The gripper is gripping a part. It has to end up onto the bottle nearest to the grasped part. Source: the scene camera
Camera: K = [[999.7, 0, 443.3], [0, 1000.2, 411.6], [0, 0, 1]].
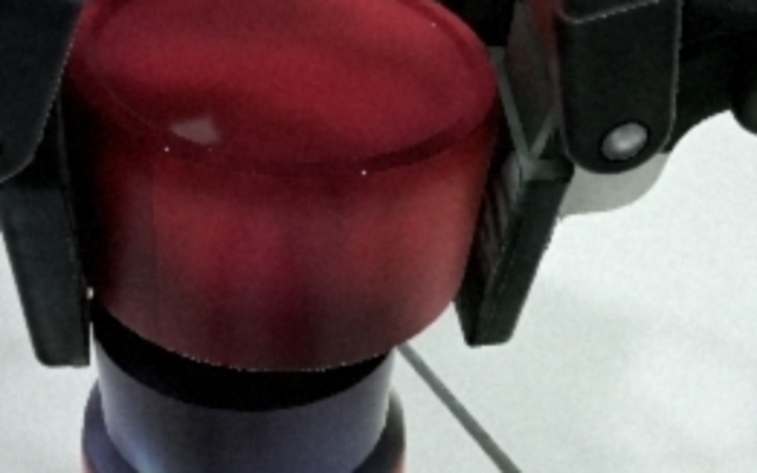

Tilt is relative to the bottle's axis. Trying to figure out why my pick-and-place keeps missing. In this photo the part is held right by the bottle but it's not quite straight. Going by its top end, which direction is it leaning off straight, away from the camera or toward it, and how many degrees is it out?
Toward the camera, 2.6°
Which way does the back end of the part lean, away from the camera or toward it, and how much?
Toward the camera, 2.6 degrees.
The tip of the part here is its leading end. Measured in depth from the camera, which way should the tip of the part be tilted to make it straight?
Toward the camera
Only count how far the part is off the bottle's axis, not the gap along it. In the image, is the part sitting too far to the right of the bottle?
Yes
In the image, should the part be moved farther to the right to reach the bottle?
No
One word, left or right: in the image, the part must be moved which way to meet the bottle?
left
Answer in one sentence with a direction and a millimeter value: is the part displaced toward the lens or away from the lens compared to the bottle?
It is displaced 4 mm away from the lens.
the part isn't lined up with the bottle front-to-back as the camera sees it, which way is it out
back, away from the camera
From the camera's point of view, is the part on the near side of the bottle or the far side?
The far side.
